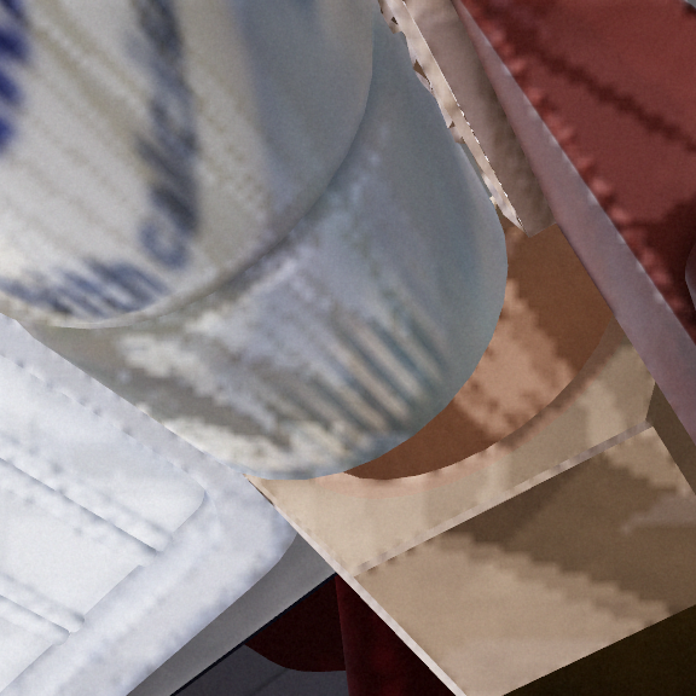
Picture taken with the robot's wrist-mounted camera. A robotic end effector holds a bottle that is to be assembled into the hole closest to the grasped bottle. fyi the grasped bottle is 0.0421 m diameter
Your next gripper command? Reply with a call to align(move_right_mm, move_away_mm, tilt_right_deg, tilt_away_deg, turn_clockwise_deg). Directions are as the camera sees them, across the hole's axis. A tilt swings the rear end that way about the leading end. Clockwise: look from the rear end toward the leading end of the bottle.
align(9.2, 9.5, 2, 23, 0)

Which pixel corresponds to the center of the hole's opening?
x=452, y=341

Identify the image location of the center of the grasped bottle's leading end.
x=330, y=307

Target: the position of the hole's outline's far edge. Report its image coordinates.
x=400, y=280

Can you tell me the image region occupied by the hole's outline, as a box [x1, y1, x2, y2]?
[309, 223, 617, 479]

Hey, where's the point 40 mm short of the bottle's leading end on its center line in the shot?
x=109, y=66

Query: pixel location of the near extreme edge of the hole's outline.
x=523, y=424

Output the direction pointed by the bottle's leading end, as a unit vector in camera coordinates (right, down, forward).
[0.43, 0.45, 0.78]

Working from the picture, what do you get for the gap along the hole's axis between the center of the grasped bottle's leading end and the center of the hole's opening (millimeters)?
19 mm

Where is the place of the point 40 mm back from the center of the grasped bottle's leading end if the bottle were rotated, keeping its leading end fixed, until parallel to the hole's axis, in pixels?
x=89, y=4

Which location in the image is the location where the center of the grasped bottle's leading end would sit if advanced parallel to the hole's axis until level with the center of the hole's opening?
x=418, y=418

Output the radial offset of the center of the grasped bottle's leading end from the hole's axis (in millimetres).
13 mm
